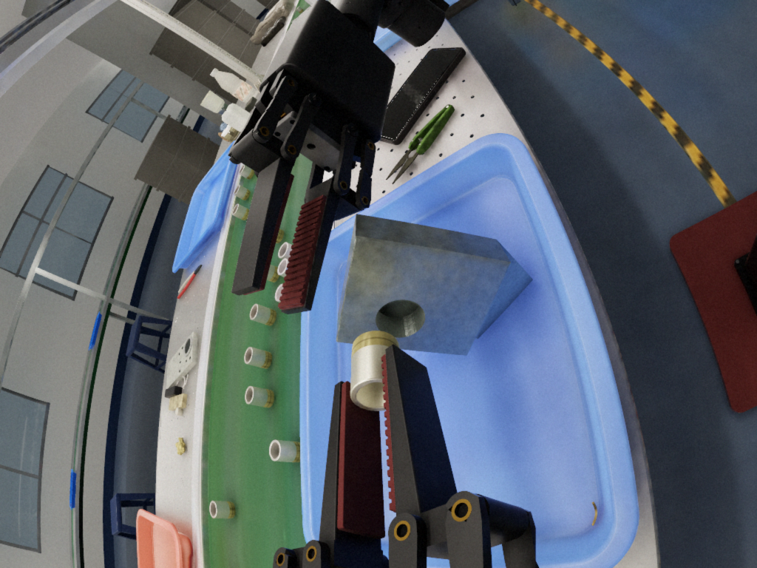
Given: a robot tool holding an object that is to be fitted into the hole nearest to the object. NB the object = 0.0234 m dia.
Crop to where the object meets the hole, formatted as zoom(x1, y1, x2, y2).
zoom(280, 280, 460, 460)
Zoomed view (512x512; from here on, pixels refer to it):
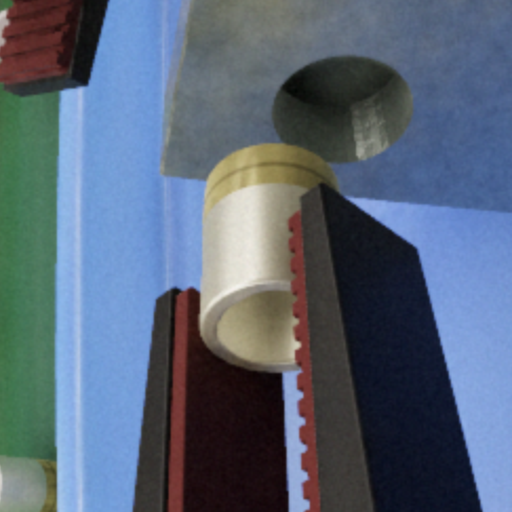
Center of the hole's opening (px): (343,111)
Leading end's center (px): (272,193)
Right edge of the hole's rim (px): (413,104)
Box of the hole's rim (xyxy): [271, 55, 413, 163]
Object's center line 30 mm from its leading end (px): (276,330)
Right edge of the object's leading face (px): (339,187)
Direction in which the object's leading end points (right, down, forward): [-0.03, -0.56, 0.83]
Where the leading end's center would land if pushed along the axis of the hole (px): (266,91)
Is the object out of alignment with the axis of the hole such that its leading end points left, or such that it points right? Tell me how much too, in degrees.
Right, 1°
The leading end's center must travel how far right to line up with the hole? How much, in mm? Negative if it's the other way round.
14.3
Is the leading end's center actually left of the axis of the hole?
Yes
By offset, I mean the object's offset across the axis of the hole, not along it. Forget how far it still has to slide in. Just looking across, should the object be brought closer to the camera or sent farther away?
farther away
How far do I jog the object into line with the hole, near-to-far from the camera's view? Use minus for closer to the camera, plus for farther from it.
+7.1 mm
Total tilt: 1°
